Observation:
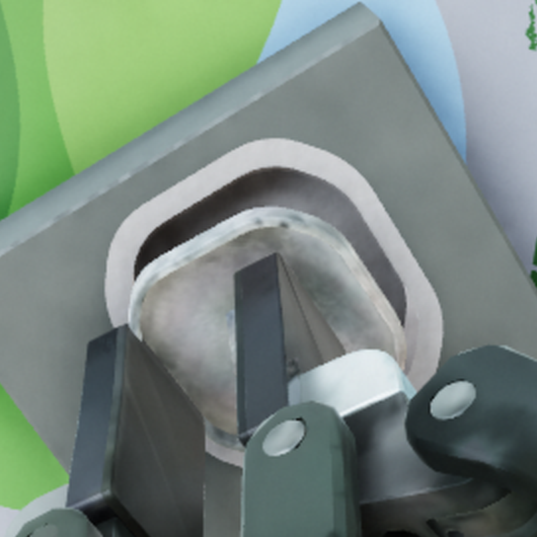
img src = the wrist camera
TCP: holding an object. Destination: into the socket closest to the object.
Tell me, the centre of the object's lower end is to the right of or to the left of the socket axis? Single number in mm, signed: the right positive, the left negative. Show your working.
Leading end at [268, 331], socket at [276, 314]
Gap along the axis ≈ 7.3 mm
Pushed straight in, it lands at [264, 313]
Its miss has a component of 11.5 px to the left
Scale that way ≈ 6.73 px/mm
Offset = 11.5 / 6.73 = 1.7 mm
Final answer: -1.7
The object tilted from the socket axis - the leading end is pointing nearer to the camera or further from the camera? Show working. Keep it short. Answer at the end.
Leading end at [268, 331]
10 mm back along its center line: [275, 373]
If it were straight, that would be at [273, 357]
The difference has a component of 17.0 px further from the camera
At about 6.68 px/mm, that's 17.0 / 6.68 = 2.5 mm
Its rear end leans asin(2.5 / 10) = 14° that way, so its leading end points nearer to the camera
Final answer: nearer
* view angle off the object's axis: 37 degrees
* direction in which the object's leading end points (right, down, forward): [-0.08, -0.44, 0.89]
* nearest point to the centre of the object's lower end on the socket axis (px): [280, 332]
